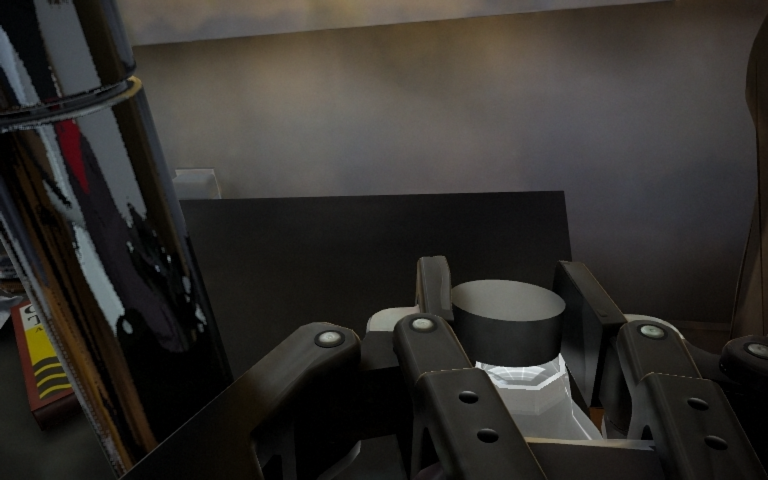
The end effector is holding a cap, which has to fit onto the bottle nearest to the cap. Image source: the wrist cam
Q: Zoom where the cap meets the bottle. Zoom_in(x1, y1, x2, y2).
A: zoom_in(390, 240, 610, 460)
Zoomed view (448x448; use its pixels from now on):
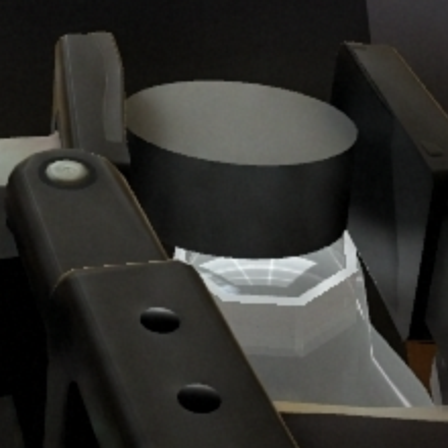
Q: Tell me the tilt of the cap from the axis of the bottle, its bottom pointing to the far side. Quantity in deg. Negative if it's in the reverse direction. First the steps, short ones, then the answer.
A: If it were straight, the cap would be seen about 51° from end-on
It's seen about 66° from end-on
Its tail end leans 66 - 51 = 15° to the far side, so its bottom points to the near side
Answer: -15
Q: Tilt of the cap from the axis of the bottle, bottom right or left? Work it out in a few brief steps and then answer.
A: Bottom at (229, 206)
10 mm back along its center line: (235, 133)
If it were straight, that would be at (227, 143)
The difference has a component of 8.3 px right
At about 8.07 px/mm, that's 8.3 / 8.07 = 1.0 mm
Its tail end leans asin(1.0 / 10) = 6° that way, so its bottom points left
Answer: left
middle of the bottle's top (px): (264, 241)
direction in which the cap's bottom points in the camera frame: [-0.02, 0.96, 0.27]
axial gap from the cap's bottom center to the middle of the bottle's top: 6.1 mm
